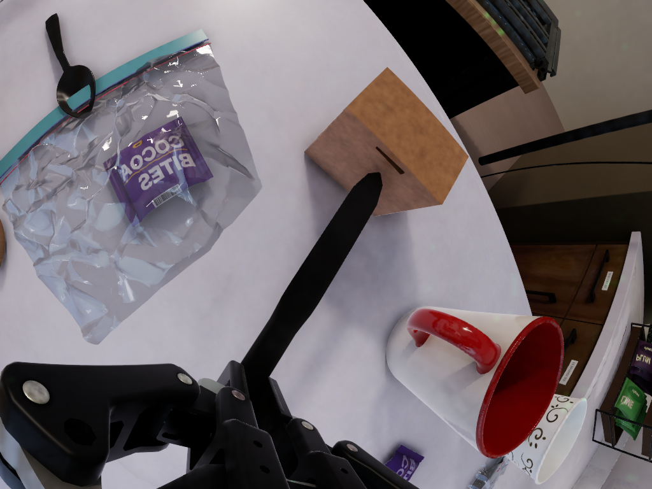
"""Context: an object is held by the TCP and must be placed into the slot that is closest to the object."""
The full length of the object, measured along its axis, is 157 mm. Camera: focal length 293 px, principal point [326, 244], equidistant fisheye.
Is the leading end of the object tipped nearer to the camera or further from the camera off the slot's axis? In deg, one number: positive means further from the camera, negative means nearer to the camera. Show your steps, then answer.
If it were straight, the object would be seen about 60° from end-on
It's seen about 61° from end-on
Its rear end leans 61 - 60 = 1° further from the camera, so its leading end points nearer to the camera
Answer: -1
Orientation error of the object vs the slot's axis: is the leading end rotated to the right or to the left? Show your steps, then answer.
Leading end at [379, 172]
50 mm back along its center line: [329, 251]
If it were straight, that would be at [323, 247]
The difference has a component of 7.3 px to the right
At about 2.12 px/mm, that's 7.3 / 2.12 = 3.4 mm
Its rear end leans asin(3.4 / 50) = 4° that way, so its leading end points to the left
Answer: Left
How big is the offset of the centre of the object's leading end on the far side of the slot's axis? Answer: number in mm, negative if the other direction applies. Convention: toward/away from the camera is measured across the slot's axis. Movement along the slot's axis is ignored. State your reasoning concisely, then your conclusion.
Leading end at [379, 172], slot at [389, 160]
Gap along the axis ≈ 3.1 mm
Pushed straight in, it lands at [382, 168]
Its miss has a component of 10.3 px further from the camera
Scale that way ≈ 1.01 px/mm
Offset = 10.3 / 1.01 = 10.2 mm
Answer: +10.2
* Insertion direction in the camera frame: [0.59, -0.78, 0.21]
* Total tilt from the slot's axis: 4°
